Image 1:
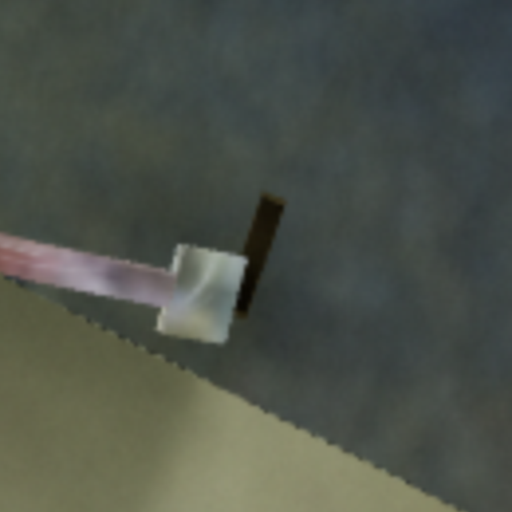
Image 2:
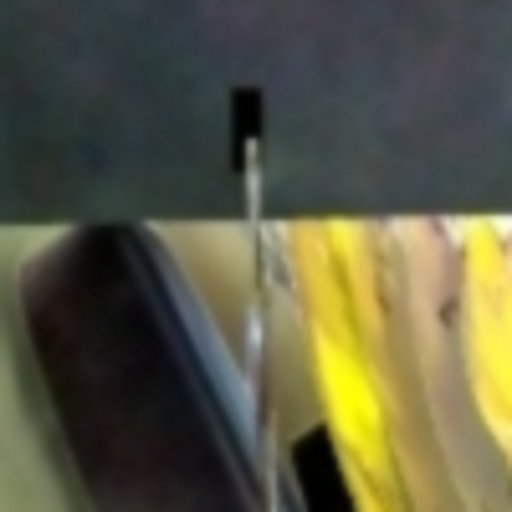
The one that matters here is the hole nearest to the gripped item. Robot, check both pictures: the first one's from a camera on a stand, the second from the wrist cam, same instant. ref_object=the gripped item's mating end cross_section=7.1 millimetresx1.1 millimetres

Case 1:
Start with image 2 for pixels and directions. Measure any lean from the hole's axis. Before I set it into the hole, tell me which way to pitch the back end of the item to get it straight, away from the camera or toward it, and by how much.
Toward the camera by 4°
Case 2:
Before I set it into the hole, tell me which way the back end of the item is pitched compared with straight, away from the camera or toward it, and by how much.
Away from the camera by 4°
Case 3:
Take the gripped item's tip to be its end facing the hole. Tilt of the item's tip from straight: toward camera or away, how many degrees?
Toward, 4°
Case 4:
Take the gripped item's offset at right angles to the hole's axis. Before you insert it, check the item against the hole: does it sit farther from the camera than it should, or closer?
Farther
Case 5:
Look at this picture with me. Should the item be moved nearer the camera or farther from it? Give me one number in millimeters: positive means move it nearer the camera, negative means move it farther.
+3.9 mm
